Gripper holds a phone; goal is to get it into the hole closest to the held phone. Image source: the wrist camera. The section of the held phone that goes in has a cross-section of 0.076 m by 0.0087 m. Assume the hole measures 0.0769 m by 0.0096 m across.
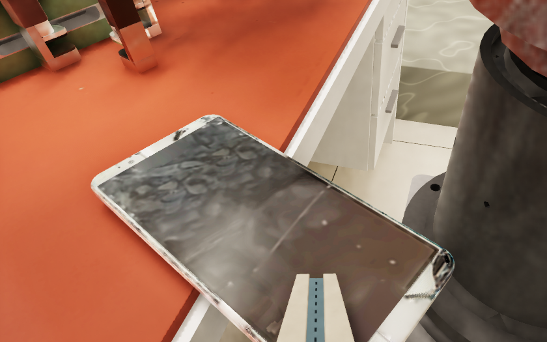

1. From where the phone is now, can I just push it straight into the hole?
No. Tilt the phone's back end 3.7 degrees toward the top of the picture, pivoting on its leading end. Move the phone 33.2 mm toward the top of the picture and 9.1 mm to the far side. Then slide it straight in.
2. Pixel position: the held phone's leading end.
[157, 147]
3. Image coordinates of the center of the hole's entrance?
[51, 29]
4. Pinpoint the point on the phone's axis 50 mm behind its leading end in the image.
[217, 192]
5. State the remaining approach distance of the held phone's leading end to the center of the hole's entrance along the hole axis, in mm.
166.7 mm
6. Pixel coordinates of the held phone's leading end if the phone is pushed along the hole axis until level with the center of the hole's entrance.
[15, 62]
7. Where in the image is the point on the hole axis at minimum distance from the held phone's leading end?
[198, 100]
